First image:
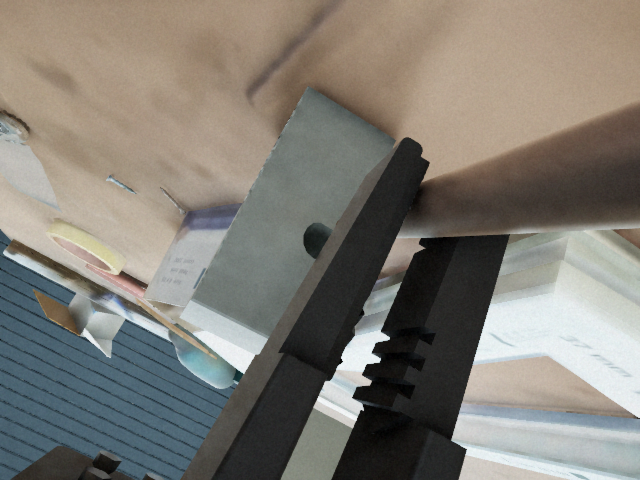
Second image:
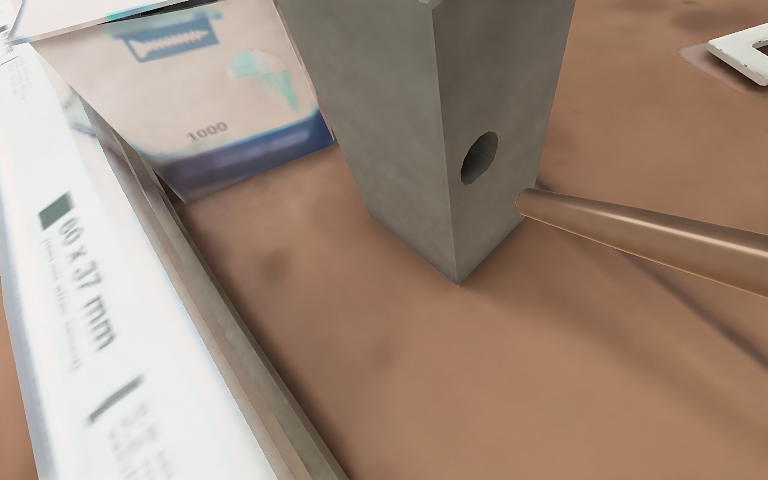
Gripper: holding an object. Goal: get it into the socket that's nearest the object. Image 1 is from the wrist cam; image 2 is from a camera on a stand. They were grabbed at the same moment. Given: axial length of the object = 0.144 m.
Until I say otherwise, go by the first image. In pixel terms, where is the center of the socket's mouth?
(320, 241)
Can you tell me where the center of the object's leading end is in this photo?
(343, 227)
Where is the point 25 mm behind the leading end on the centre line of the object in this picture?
(361, 223)
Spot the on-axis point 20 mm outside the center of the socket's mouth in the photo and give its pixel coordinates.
(342, 224)
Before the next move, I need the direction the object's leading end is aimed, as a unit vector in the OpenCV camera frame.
[-0.15, 0.02, 0.99]
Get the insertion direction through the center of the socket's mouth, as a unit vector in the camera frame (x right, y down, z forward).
[-0.33, 0.26, 0.91]
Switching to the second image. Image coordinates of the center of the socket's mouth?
(480, 158)
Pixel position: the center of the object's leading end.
(519, 199)
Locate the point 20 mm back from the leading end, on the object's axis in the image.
(623, 227)
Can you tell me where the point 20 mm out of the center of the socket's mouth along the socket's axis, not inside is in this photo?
(561, 202)
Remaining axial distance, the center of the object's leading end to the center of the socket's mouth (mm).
12.4 mm
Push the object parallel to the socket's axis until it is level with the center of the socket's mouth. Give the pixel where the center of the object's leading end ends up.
(473, 173)
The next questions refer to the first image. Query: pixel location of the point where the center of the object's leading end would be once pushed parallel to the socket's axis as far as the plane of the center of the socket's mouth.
(329, 237)
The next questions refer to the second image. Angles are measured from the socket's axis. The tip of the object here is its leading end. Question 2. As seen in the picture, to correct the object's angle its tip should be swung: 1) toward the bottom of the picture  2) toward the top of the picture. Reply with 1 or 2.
2
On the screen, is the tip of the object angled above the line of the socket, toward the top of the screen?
No
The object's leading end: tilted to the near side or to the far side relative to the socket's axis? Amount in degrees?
13 degrees to the far side
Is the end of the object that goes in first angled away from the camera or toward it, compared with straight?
away
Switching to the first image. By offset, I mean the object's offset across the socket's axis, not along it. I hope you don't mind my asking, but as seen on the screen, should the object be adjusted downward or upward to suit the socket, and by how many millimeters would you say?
Downward, 1.6 mm
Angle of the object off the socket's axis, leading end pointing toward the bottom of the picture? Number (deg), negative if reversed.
-15
